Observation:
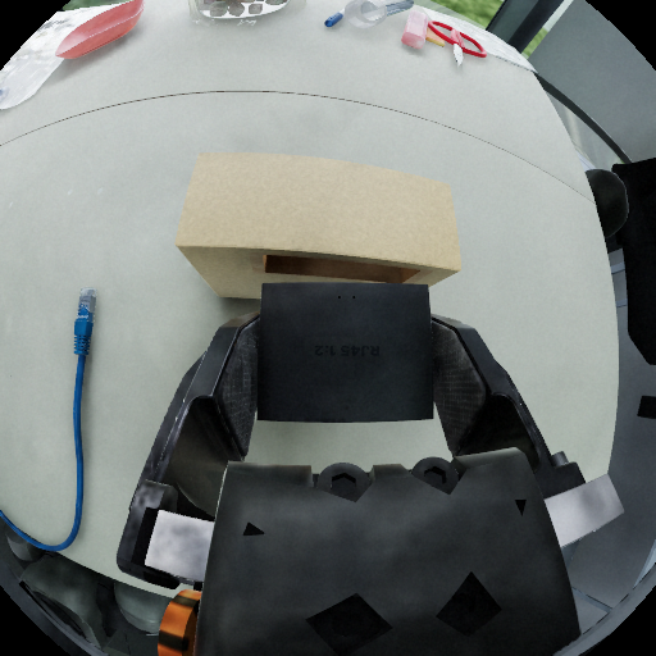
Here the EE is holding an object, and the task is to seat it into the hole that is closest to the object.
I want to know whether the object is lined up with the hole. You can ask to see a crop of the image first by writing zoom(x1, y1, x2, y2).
zoom(190, 240, 480, 530)
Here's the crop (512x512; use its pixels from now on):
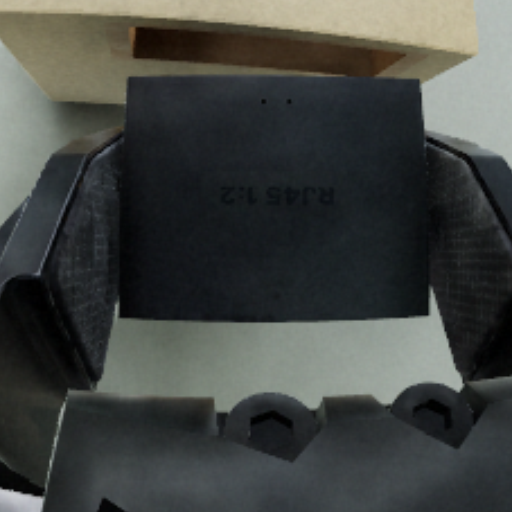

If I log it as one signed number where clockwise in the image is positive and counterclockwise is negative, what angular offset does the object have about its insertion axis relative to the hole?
-10°

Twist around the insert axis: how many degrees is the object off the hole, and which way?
10°, counterclockwise

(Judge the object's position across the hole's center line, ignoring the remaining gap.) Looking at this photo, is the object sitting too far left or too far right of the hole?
It's sitting too far right.

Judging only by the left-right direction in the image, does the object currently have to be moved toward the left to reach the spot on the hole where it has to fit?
Yes

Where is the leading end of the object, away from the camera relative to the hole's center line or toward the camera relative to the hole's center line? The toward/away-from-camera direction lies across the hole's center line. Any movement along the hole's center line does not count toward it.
toward

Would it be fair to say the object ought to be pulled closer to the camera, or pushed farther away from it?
pushed

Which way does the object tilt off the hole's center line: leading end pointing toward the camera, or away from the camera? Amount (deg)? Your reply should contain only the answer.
away, 3°

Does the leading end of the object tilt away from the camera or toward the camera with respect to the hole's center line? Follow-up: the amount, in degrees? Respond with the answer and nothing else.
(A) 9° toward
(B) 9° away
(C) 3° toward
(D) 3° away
D
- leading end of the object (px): (273, 90)
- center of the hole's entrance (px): (266, 53)
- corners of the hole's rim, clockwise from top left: (128, 26), (408, 54), (371, 78), (132, 58)
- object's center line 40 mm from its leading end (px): (274, 293)
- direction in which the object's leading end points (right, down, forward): [0.01, -0.98, 0.19]

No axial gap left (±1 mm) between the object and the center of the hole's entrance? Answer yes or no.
no
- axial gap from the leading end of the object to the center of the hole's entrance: 8.7 mm
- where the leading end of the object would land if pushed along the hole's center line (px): (274, 49)
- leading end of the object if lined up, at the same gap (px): (265, 93)
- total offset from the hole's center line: 3.2 mm
